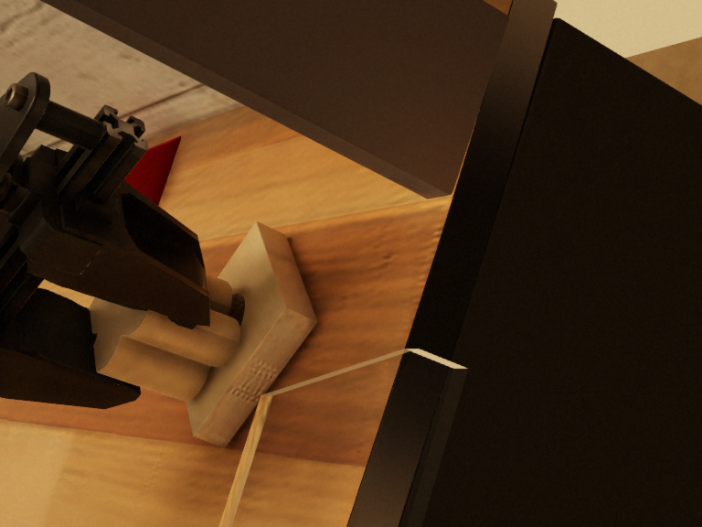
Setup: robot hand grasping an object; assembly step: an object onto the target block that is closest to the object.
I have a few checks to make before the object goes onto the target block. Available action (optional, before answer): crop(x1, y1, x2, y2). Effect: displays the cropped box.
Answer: crop(30, 107, 450, 527)
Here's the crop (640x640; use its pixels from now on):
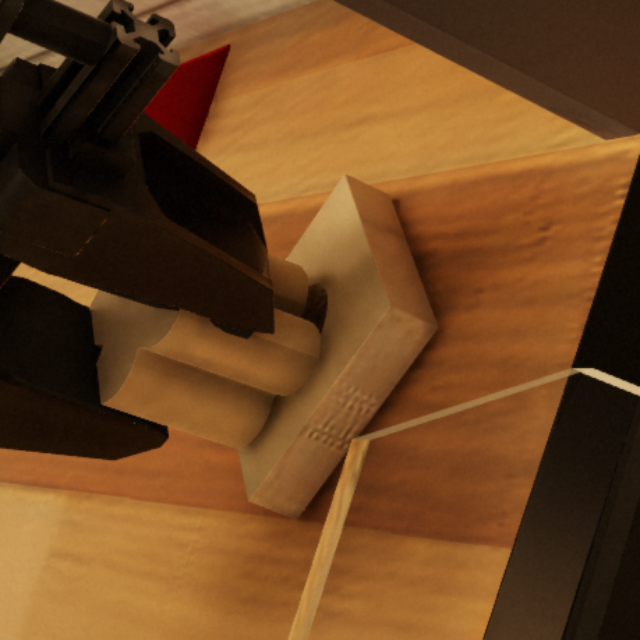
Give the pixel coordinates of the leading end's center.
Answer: [268, 356]
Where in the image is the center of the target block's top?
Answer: [298, 332]
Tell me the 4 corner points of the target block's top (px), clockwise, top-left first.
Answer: [345, 167], [390, 304], [248, 508], [218, 357]
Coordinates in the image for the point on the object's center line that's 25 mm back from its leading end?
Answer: [139, 310]
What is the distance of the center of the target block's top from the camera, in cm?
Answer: 36.8 cm
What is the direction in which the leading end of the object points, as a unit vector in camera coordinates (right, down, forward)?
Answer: [0.77, 0.32, 0.55]
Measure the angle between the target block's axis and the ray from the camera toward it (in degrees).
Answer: 67°
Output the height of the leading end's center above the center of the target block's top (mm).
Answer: 2.2 mm
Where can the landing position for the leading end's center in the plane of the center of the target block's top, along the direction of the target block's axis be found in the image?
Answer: [280, 361]
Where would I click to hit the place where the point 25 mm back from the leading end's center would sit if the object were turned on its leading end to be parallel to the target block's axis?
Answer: [135, 300]
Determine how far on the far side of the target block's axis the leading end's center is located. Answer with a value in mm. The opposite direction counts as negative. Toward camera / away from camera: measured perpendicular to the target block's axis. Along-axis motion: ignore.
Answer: 2.1
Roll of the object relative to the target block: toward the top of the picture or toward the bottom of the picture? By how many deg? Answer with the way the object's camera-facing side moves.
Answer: down, 11°
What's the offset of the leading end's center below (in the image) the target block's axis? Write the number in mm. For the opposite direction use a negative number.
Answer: 5.6
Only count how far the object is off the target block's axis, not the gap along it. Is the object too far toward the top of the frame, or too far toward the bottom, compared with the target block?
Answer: Too far toward the bottom
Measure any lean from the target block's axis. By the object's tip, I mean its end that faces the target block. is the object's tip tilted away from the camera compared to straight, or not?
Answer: yes
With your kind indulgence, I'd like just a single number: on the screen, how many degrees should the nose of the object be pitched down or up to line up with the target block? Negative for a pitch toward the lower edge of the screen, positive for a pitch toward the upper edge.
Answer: -3°
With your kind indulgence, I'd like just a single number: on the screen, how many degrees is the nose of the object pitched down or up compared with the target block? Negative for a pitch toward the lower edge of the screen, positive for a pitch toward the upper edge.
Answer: +3°
